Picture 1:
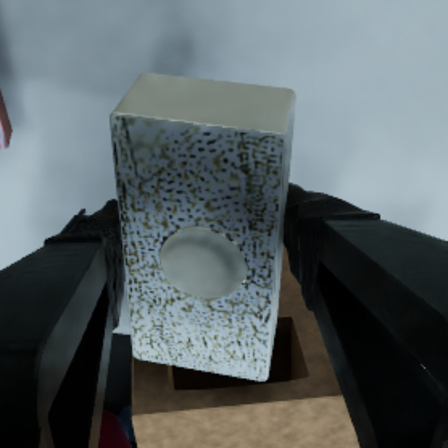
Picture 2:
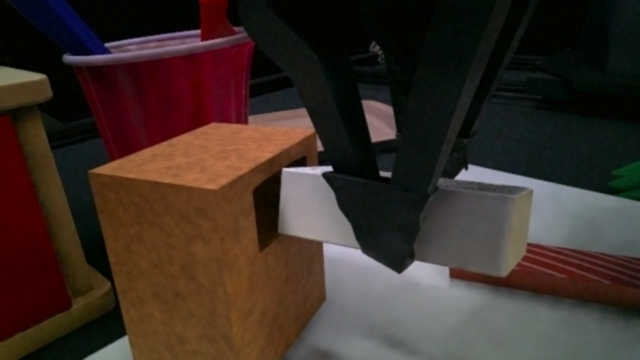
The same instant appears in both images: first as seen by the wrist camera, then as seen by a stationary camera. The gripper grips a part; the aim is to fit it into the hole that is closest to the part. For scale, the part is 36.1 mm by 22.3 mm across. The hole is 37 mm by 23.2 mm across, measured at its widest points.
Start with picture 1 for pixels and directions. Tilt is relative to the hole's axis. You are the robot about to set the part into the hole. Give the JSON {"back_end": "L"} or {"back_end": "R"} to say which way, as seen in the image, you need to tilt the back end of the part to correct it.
{"back_end": "L"}
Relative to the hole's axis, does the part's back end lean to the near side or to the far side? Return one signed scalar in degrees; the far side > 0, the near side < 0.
-1
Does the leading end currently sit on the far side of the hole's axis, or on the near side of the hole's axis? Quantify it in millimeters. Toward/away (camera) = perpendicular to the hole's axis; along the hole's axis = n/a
0.6 mm to the far side
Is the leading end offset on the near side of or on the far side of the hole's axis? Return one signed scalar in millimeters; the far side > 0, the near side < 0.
0.6
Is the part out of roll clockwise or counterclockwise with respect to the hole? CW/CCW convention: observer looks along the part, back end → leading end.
Clockwise
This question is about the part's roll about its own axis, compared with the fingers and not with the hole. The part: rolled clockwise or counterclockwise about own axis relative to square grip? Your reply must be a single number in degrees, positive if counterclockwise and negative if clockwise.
-17
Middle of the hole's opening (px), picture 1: (233, 352)
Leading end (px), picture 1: (206, 340)
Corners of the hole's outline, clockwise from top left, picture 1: (165, 329), (291, 316), (310, 379), (169, 393)
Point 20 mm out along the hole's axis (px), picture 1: (230, 298)
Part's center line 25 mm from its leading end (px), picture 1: (206, 271)
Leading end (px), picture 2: (305, 196)
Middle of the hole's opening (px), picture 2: (284, 199)
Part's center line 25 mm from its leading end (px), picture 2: (370, 206)
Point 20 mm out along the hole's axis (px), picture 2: (336, 207)
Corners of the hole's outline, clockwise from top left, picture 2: (252, 188), (306, 152), (310, 209), (259, 254)
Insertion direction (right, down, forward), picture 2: [-0.90, -0.11, 0.42]
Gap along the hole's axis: 4.6 mm
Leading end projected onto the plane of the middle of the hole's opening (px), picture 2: (294, 195)
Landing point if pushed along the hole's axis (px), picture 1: (207, 352)
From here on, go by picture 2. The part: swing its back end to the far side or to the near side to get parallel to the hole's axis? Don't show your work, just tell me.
Far side
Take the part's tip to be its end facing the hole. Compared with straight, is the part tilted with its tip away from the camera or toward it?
It's tilted with its tip away from the camera.
